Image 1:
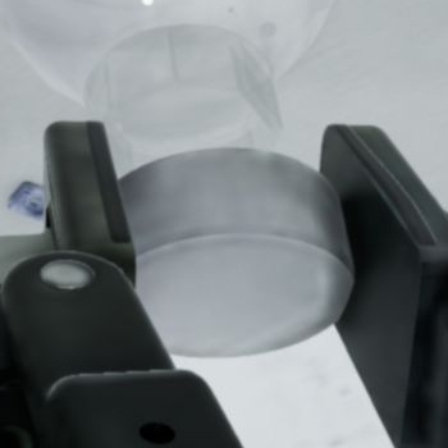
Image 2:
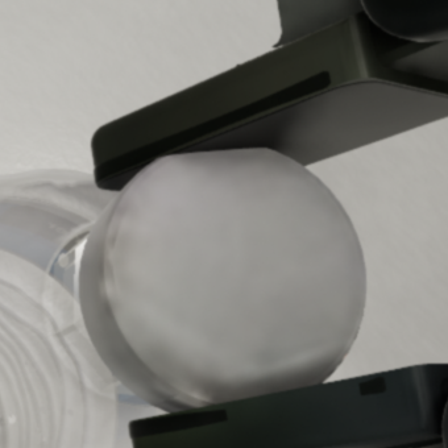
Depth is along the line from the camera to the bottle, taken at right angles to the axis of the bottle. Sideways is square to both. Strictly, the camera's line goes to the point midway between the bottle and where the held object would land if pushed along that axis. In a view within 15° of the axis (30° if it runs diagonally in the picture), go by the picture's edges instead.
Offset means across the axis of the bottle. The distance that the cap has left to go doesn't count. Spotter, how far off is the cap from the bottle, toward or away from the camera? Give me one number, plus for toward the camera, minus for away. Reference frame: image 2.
+1 mm

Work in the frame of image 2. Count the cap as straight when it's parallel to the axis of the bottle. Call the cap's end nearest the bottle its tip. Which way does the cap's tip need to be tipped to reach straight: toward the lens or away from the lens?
Toward the lens, by 6.6°.

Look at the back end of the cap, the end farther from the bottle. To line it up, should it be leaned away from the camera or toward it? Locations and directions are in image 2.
Away

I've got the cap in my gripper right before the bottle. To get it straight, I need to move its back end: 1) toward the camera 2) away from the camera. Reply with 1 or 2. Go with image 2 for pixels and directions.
2

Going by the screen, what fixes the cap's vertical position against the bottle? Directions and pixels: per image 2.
Bring it higher

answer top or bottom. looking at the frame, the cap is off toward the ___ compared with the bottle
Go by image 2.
bottom

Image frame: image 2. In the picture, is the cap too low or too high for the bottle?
It's too low in the picture.
